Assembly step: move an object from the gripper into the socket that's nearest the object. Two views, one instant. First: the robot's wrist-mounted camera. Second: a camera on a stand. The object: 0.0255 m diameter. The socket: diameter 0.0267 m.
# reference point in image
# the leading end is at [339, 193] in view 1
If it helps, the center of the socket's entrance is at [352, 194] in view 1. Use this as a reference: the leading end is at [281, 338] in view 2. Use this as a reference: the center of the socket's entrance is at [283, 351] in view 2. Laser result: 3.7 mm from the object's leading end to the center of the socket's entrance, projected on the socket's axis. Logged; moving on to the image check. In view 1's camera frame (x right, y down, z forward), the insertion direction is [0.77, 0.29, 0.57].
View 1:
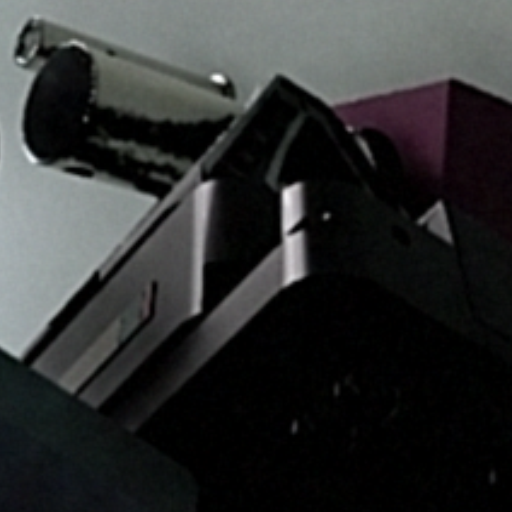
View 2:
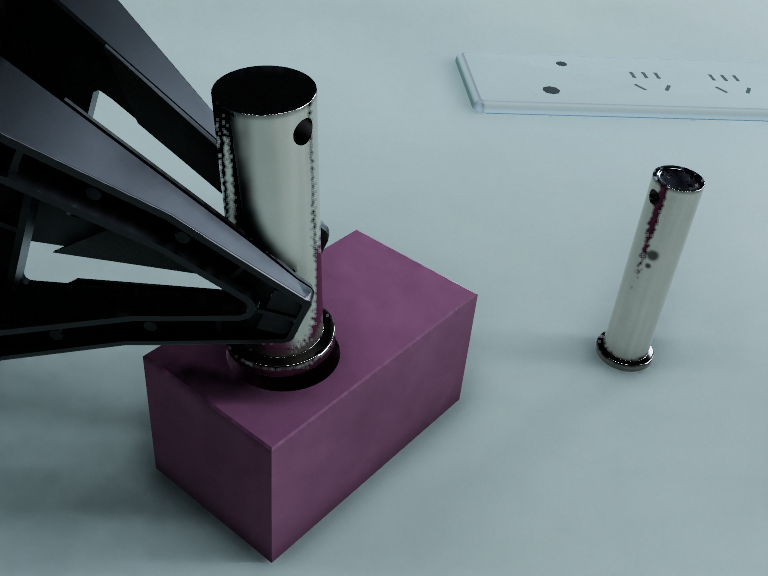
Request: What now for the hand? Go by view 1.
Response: Swing the object's back end 4 degrees away from the camera, pivoting on its leading end. Move the object 0.6 mm up in the image. Then push it straight in.
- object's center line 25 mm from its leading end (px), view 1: [243, 162]
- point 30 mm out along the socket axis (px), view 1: [231, 157]
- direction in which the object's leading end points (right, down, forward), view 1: [0.72, 0.29, 0.62]
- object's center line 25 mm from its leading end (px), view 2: [275, 254]
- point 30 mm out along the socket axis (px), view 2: [284, 247]
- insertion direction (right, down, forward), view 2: [-0.08, 0.79, 0.61]
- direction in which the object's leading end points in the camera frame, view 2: [-0.02, 0.76, 0.65]
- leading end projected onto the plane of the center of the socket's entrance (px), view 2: [281, 350]
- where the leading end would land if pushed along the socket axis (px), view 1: [353, 198]

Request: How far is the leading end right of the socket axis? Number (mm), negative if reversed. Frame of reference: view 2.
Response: -0.6
